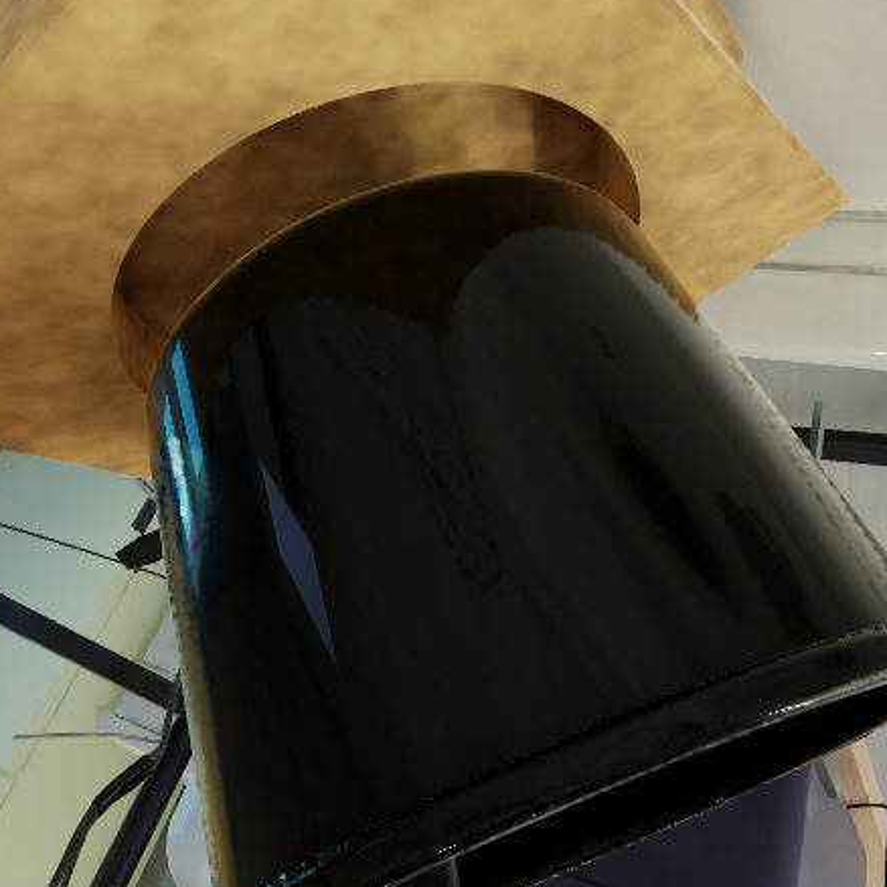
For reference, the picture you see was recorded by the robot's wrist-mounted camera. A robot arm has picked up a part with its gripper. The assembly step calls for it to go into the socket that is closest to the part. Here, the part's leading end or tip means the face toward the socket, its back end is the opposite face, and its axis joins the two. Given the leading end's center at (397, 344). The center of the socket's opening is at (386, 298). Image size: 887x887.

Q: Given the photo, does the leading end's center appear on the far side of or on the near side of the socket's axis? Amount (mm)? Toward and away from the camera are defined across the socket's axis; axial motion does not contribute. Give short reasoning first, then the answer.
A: Leading end at (397, 344), socket at (386, 298)
Gap along the axis ≈ 8.0 mm
Pushed straight in, it lands at (383, 300)
Its miss has a component of 0.4 px to the far side
Scale that way ≈ 4.09 px/mm
Offset = 0.4 / 4.09 = 0.1 mm
=> Far side, 0.1 mm
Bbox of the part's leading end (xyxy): [154, 160, 618, 475]
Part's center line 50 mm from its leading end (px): (555, 718)
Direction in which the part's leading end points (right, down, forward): [-0.31, -0.72, 0.62]
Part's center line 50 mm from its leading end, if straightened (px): (524, 728)
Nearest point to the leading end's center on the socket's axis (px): (401, 342)
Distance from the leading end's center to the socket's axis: 0.6 mm
